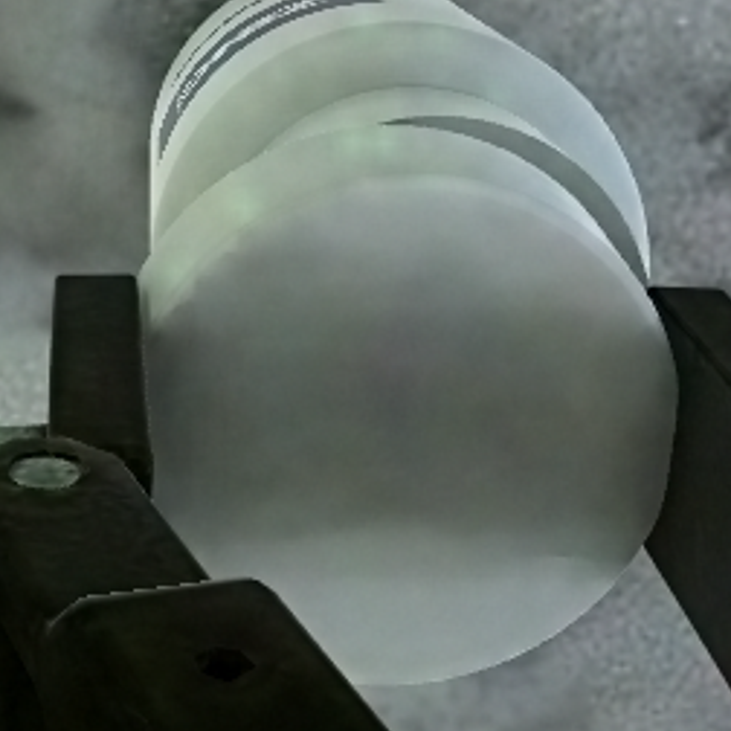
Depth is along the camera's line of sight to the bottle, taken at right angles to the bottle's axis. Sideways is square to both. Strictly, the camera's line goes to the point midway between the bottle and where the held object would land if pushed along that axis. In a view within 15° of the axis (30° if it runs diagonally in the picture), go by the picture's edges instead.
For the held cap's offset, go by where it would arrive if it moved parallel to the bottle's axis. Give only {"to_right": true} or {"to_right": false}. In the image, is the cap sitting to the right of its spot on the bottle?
{"to_right": false}
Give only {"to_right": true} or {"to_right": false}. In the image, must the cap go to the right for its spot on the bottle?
{"to_right": true}
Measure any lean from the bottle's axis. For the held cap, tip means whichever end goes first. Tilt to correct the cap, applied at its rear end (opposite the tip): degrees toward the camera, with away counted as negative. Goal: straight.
7.8°
